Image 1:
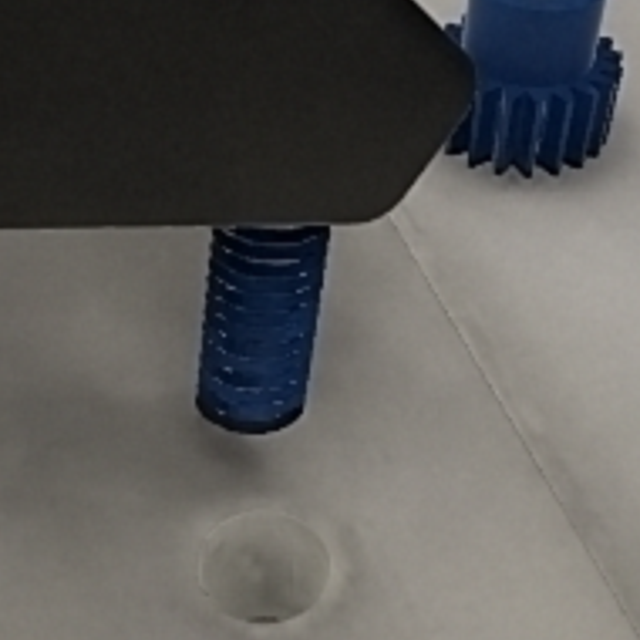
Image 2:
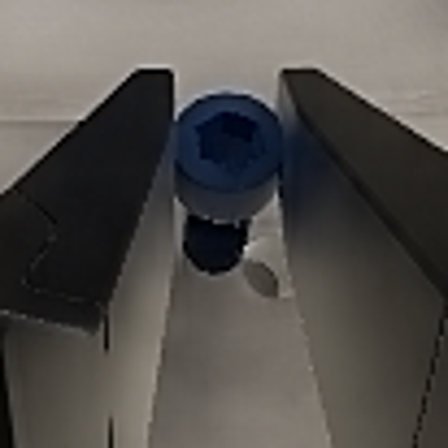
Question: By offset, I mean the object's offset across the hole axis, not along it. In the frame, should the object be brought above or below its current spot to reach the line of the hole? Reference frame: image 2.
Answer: Below
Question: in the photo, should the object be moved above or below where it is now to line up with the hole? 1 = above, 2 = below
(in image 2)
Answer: 2
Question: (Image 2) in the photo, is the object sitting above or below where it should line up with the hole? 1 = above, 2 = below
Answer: 1
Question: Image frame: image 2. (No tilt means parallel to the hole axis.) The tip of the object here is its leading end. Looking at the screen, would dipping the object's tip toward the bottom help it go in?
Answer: No
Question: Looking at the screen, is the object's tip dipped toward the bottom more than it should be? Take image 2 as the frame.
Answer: Yes
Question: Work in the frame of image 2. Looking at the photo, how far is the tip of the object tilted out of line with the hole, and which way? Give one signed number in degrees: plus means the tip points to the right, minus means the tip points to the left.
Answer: 9°
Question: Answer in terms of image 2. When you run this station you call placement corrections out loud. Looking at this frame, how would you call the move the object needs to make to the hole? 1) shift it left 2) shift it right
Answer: 2
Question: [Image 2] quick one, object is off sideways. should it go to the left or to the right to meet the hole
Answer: to the right
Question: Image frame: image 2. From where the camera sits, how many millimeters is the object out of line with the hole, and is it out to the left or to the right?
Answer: 10 mm, to the left
